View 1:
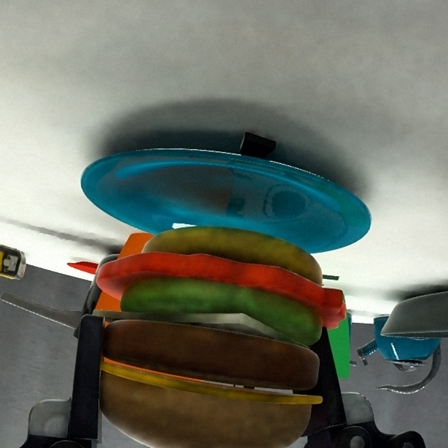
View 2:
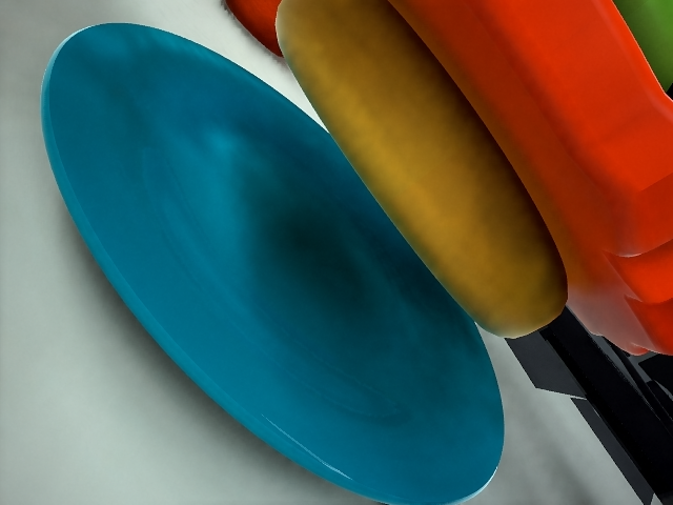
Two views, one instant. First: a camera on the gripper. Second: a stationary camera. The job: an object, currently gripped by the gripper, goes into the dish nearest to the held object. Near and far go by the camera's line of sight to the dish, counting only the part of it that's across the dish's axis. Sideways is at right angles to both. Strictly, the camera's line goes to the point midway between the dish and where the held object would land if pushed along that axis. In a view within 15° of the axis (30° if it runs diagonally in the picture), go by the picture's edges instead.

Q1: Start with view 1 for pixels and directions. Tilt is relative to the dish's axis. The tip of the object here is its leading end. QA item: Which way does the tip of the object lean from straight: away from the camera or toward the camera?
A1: The tip leans 9.1° away from the camera.

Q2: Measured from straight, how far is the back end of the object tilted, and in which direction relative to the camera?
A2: 9.1°, toward the camera

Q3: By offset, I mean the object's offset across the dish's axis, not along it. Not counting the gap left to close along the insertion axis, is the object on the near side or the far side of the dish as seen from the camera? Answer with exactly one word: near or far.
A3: far

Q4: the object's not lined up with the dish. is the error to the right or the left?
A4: to the right

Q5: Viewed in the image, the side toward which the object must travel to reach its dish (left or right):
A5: Left
